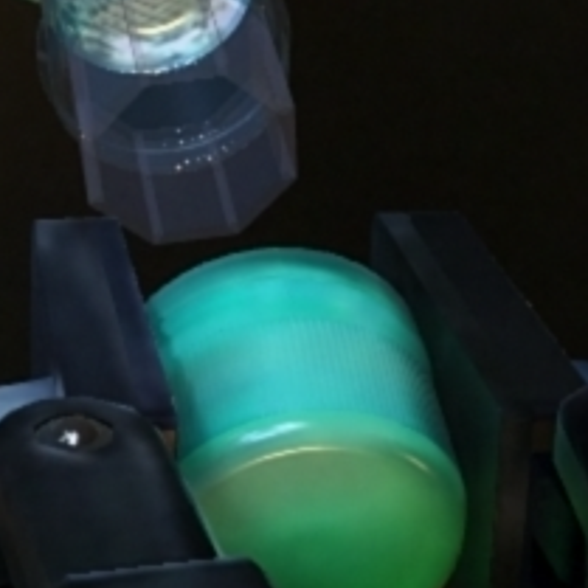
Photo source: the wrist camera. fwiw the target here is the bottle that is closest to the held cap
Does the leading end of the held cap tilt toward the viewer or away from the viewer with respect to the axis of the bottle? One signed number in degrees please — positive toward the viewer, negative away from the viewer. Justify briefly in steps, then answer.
If it were straight, the held cap would be seen about 43° from end-on
It's seen about 42° from end-on
Its tail end leans 43 - 42 = 1° toward the viewer, so its leading end points away from the viewer
Answer: -1

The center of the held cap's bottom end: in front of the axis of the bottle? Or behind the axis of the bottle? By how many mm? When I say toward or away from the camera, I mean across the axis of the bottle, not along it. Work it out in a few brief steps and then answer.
Leading end at (265, 368), bottle at (190, 156)
Gap along the axis ≈ 24.1 mm
Pushed straight on, it lands at (220, 195)
Its miss has a component of 45.3 px away from the viewer
Scale that way ≈ 8.71 px/mm
Offset = 45.3 / 8.71 = 5.2 mm
Answer: 5.2 mm behind

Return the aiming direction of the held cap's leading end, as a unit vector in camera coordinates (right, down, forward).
[-0.03, -0.57, 0.82]

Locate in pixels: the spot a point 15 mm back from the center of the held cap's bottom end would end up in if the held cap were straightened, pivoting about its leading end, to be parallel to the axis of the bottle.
(298, 498)
